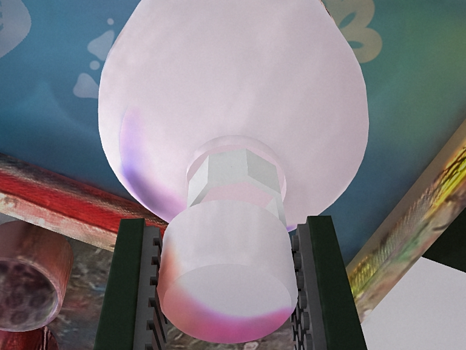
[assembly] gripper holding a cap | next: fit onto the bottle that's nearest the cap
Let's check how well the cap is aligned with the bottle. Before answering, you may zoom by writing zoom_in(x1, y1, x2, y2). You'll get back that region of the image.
zoom_in(130, 120, 330, 320)
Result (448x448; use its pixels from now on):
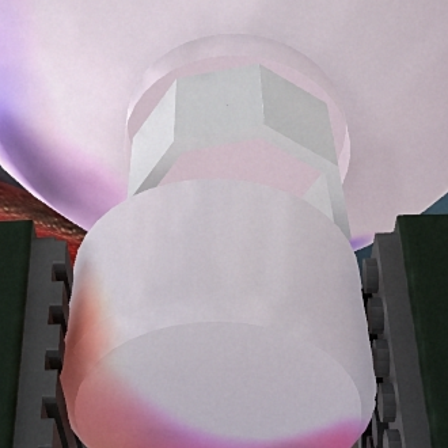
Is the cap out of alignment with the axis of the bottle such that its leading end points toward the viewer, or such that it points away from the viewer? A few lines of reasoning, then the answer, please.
If it were straight, the cap would be seen about 39° from end-on
It's seen about 45° from end-on
Its tail end leans 45 - 39 = 6° away from the viewer, so its leading end points toward the viewer
=> Toward
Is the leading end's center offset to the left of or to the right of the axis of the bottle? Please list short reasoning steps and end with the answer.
Leading end at (217, 284), bottle at (240, 221)
Gap along the axis ≈ 5.2 mm
Pushed straight on, it lands at (216, 251)
Its miss has a component of 24.9 px to the left
Scale that way ≈ 10.04 px/mm
Offset = 24.9 / 10.04 = 2.5 mm
=> Left
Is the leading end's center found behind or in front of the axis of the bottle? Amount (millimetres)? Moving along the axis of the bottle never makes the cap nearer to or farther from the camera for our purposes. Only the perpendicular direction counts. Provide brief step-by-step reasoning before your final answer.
Leading end at (217, 284), bottle at (240, 221)
Gap along the axis ≈ 5.2 mm
Pushed straight on, it lands at (216, 251)
Its miss has a component of 29.6 px away from the viewer
Scale that way ≈ 8.08 px/mm
Offset = 29.6 / 8.08 = 3.7 mm
=> Behind, 3.7 mm
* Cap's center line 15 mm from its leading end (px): (220, 408)
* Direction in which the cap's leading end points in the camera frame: [-0.03, -0.60, 0.80]
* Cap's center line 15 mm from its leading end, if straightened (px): (219, 396)
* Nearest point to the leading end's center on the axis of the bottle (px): (242, 253)
